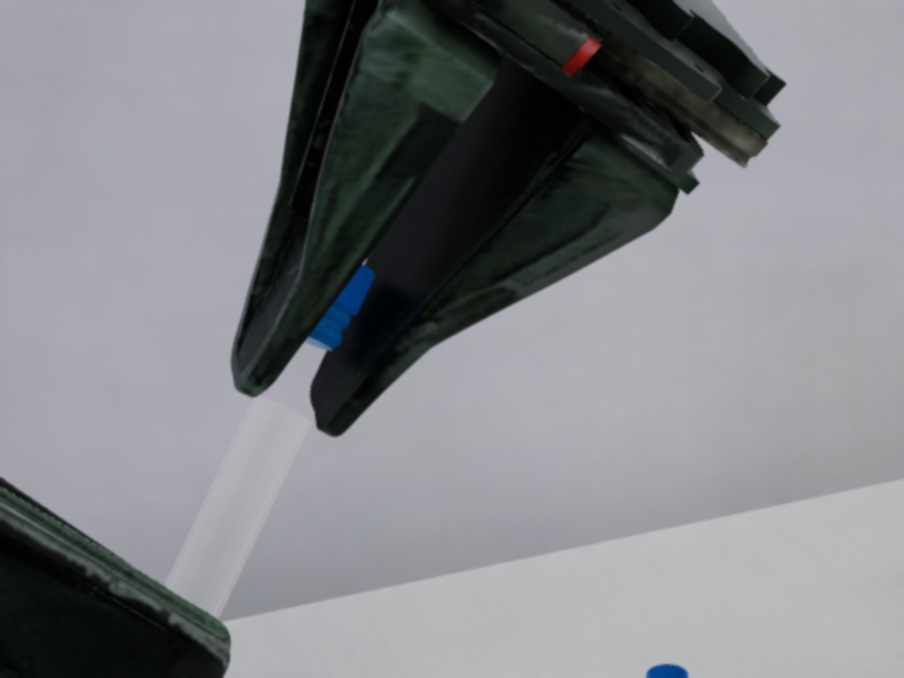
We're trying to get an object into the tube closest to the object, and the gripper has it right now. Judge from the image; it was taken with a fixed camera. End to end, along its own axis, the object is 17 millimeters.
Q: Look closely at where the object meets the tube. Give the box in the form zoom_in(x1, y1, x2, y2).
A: zoom_in(210, 310, 360, 460)
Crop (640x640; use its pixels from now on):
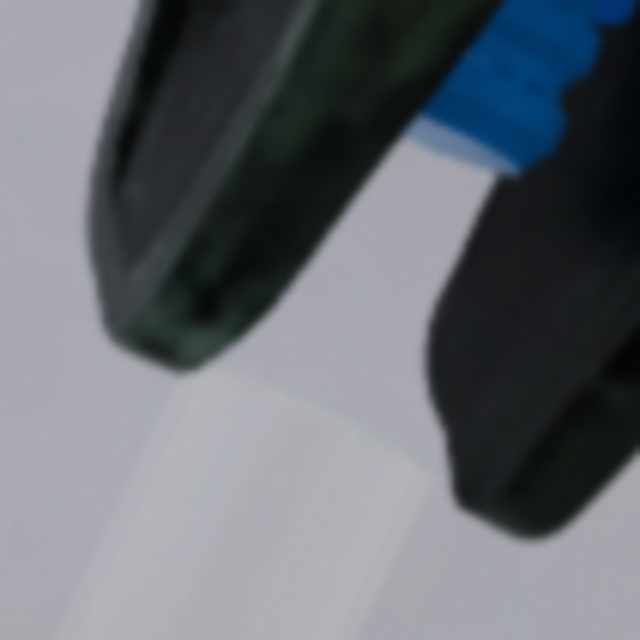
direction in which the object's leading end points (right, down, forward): [-0.38, 0.91, -0.18]
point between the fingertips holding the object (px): (296, 266)

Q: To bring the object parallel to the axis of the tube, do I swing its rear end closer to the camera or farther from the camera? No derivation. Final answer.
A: closer

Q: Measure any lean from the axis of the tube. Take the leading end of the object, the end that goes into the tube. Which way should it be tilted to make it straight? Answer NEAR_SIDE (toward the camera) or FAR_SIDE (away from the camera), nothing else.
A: FAR_SIDE
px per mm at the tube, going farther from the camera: 0.4

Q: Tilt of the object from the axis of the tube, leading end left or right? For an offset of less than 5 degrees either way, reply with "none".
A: none
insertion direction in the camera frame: [-0.42, 0.90, -0.11]
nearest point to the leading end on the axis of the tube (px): (444, 138)
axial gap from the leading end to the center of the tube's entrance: 13 mm
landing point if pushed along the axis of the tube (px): (298, 402)
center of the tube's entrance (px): (315, 408)

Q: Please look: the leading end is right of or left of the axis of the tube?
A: left
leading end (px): (427, 133)
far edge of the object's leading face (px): (420, 148)
